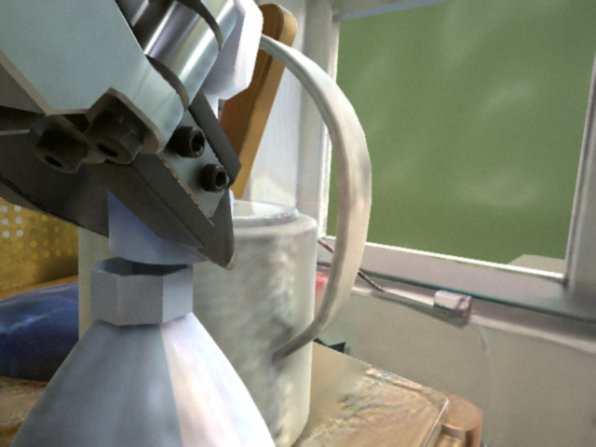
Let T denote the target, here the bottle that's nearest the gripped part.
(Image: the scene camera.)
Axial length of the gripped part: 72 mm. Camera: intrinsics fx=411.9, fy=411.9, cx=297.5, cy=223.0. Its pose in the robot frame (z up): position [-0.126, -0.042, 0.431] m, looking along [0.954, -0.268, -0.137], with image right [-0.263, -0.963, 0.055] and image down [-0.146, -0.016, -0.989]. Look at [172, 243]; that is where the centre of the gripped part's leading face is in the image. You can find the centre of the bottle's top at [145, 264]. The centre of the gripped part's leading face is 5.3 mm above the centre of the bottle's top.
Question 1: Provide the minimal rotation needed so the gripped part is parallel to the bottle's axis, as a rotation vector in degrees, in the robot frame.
[0, 7, 0]

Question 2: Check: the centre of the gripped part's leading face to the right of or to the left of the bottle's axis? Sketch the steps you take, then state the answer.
Bottom at [172, 243], bottle at [145, 264]
Gap along the axis ≈ 5.3 mm
Pushed straight on, it lands at [172, 262]
Its miss has a component of 27.2 px to the right
Scale that way ≈ 3.81 px/mm
Offset = 27.2 / 3.81 = 7.1 mm
=> right

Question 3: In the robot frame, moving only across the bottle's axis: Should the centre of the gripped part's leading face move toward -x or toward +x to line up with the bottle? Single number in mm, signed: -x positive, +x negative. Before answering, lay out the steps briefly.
Move to the right ≈ -7.1 mm, along [0.05, -1.00, 0.00]
Move further from the camera ≈ -1.9 mm, along [1.00, 0.05, 0.00]
x: -7.1 × 0.05 + -1.9 × 1.0 = -2.3 mm
=> 2.3

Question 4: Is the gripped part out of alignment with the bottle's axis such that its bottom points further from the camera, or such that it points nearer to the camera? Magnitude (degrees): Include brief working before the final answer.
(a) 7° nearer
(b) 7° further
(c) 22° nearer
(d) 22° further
If it were straight, the gripped part would be seen about 79° from end-on
It's seen about 72° from end-on
Its top leans 79 - 72 = 7° nearer to the camera, so its bottom points further from the camera
=> b
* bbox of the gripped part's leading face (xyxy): [109, 227, 230, 264]
